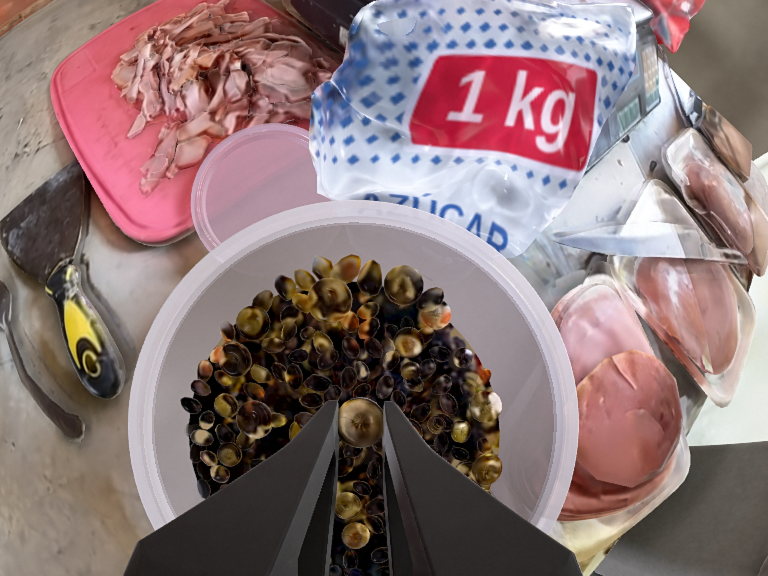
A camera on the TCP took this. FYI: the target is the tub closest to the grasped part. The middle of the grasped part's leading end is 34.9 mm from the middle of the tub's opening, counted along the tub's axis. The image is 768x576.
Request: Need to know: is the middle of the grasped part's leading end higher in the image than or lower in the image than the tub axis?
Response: Higher
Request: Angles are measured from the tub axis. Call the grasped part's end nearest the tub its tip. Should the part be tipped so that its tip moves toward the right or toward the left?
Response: Its tip should move toward the right.
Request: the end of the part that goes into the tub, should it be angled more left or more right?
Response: right
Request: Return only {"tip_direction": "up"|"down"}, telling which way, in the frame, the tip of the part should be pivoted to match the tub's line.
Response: {"tip_direction": "up"}
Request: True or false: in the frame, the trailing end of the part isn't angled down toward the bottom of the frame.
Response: True
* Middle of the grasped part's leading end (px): (358, 425)
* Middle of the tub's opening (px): (362, 426)
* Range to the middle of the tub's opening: 15.6 cm
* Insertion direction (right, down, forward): [-0.13, 0.32, 0.94]
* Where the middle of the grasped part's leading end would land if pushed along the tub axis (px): (352, 423)
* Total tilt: 15.3°
